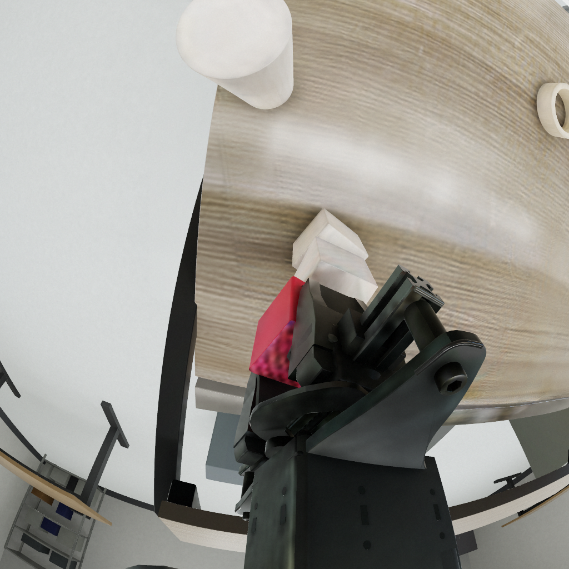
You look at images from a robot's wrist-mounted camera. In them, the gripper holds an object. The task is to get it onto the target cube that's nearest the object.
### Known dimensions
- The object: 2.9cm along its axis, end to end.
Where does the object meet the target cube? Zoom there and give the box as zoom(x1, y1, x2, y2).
zoom(140, 160, 420, 440)
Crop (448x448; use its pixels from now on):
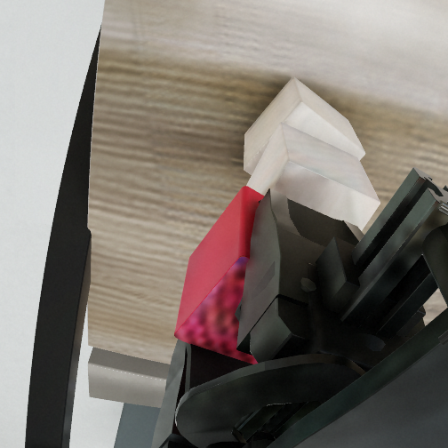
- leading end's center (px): [259, 248]
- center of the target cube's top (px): [310, 226]
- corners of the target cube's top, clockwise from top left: [288, 160], [382, 203], [327, 281], [238, 247]
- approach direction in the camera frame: [0.03, -0.50, 0.86]
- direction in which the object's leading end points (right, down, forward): [0.03, -0.50, 0.87]
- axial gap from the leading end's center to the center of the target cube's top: 4.7 mm
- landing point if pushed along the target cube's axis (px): [259, 238]
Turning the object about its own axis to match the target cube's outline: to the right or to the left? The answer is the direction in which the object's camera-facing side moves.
left
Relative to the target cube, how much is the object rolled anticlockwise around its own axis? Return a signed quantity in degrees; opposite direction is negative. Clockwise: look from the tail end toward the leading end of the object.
-8.4
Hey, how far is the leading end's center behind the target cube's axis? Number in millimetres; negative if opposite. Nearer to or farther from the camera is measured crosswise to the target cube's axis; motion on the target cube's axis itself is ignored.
2.1
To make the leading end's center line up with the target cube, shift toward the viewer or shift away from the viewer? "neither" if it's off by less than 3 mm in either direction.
neither
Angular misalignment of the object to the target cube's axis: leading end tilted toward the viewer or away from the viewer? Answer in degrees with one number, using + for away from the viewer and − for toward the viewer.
0.3
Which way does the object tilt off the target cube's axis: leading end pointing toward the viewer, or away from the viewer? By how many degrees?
0.3° away
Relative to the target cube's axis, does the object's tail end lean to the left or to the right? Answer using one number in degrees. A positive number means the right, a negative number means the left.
0.2
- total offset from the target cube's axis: 14.6 mm
